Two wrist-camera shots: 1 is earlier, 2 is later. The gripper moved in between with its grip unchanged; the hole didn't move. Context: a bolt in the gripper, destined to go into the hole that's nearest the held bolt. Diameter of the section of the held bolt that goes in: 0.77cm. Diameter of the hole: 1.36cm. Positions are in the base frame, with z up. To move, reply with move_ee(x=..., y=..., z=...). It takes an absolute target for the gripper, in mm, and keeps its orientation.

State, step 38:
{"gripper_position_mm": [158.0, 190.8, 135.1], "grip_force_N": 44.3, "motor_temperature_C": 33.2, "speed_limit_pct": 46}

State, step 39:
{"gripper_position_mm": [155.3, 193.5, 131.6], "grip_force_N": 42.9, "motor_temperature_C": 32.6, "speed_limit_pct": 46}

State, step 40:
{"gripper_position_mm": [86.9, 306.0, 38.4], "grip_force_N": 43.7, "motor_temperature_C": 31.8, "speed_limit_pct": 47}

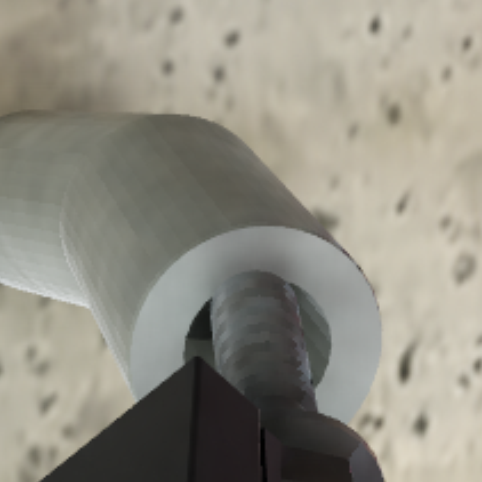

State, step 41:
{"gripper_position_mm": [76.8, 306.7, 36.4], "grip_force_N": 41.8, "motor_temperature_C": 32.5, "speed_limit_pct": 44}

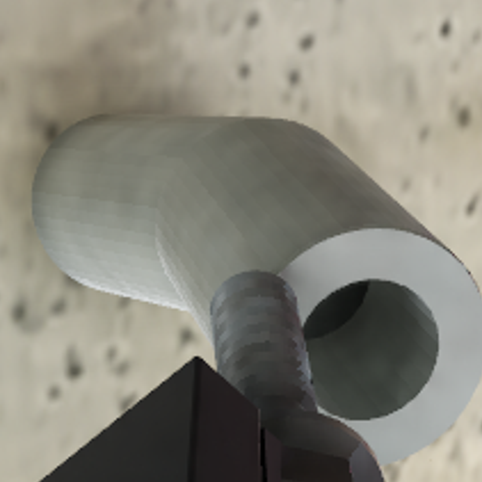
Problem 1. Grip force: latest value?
41.8 N
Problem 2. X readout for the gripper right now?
76.8
